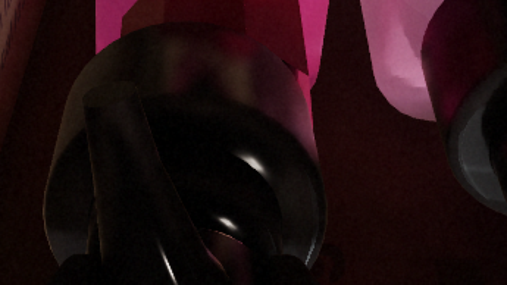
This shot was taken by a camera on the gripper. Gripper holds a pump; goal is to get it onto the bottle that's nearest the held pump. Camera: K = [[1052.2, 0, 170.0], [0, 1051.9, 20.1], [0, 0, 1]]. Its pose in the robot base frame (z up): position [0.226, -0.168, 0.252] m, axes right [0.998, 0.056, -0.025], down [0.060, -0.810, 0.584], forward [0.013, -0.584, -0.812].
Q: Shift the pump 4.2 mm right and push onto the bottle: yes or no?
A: No. Tilt the pump's back end 12° away from the camera, pivoting on its leading end. Then make that move, and slide it straight on.

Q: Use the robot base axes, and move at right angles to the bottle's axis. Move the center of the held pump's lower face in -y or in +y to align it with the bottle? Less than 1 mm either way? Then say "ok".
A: ok

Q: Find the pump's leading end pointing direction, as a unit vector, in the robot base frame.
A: [0.01, -0.21, -0.98]

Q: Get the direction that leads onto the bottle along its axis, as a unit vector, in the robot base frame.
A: [0.00, 0.00, -1.00]

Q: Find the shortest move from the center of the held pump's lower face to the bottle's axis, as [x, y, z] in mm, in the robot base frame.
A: [4.1, 0.4, 0.0]
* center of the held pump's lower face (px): (186, 134)
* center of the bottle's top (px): (215, 116)
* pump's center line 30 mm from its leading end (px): (184, 264)
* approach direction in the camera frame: [0.02, -0.58, 0.81]
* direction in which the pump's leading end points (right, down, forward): [0.02, -0.40, 0.92]
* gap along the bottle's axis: 3.9 mm
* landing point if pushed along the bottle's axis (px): (186, 116)
